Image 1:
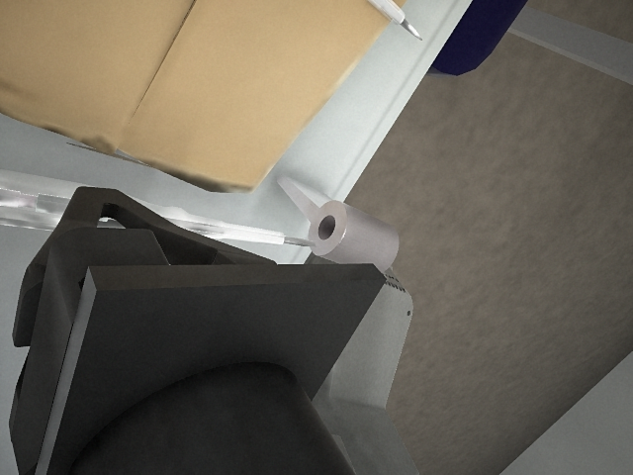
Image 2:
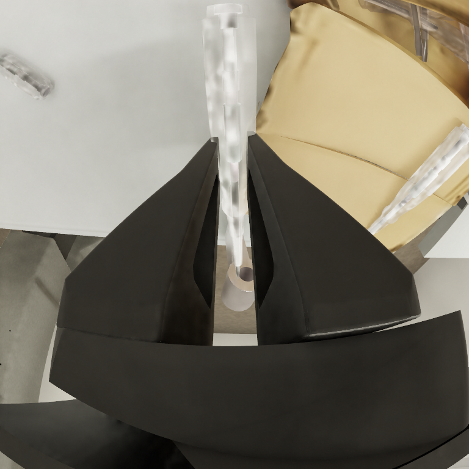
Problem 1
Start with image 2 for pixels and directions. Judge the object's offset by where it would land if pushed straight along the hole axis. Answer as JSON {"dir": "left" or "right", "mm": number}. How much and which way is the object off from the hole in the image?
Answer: {"dir": "left", "mm": 5.1}
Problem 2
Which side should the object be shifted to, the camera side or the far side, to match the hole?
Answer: The far side, 7.9 mm.
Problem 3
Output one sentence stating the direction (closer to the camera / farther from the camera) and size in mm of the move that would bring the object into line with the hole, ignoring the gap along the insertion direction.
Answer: Move it 7.9 mm farther from the camera.
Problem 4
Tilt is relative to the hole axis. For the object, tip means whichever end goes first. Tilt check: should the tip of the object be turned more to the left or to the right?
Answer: left
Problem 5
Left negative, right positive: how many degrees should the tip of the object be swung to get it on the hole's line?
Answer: -11°
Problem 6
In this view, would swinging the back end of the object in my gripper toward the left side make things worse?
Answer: Yes
